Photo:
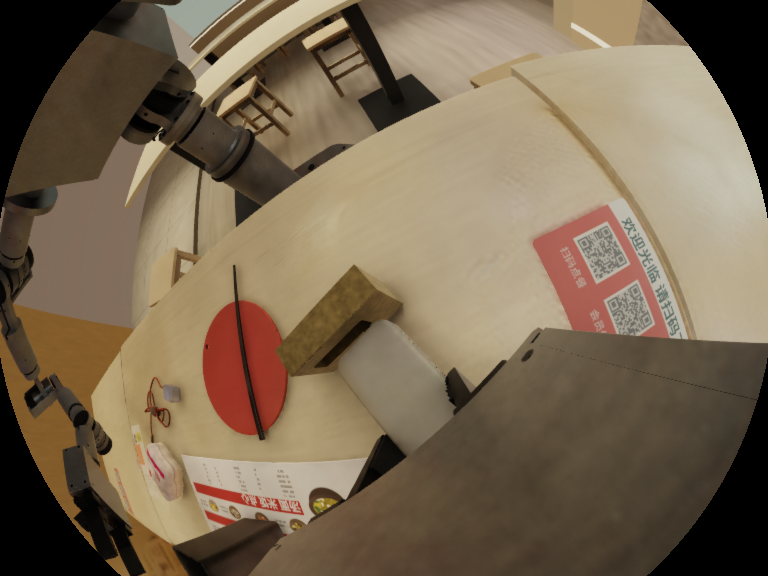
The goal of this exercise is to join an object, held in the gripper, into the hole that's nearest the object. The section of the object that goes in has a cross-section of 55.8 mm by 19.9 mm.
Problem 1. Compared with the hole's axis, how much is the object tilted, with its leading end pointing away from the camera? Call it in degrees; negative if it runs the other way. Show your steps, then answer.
If it were straight, the object would be seen about 73° from end-on
It's seen about 65° from end-on
Its back end leans 73 - 65 = 8° closer to the camera, so its leading end points farther from the camera
Answer: 8
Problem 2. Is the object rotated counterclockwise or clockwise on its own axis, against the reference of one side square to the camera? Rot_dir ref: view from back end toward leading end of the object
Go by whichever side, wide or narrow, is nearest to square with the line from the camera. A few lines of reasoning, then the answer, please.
Across its leading end, its midline runs from x=342, y=361 to x=381, y=320
Square to the camera, that would run from x=339, y=360 to x=384, y=323
So it's rolled about 16° counterclockwise
Answer: Counterclockwise
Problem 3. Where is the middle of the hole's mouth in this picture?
x=342, y=345
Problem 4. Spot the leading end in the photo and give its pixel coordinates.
x=361, y=341
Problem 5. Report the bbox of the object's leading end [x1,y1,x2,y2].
[336, 318, 386, 362]
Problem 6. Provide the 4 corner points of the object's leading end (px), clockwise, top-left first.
x=376, y=318, x=386, y=323, x=349, y=362, x=336, y=360
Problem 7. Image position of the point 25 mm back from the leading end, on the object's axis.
x=382, y=365
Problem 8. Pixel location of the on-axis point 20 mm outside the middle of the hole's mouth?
x=357, y=364
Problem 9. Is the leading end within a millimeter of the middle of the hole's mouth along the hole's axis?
No
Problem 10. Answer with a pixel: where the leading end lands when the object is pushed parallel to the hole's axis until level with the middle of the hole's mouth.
x=352, y=330
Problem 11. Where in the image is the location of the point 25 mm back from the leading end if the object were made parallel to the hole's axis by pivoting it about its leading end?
x=382, y=366
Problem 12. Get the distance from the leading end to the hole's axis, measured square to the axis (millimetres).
18.9
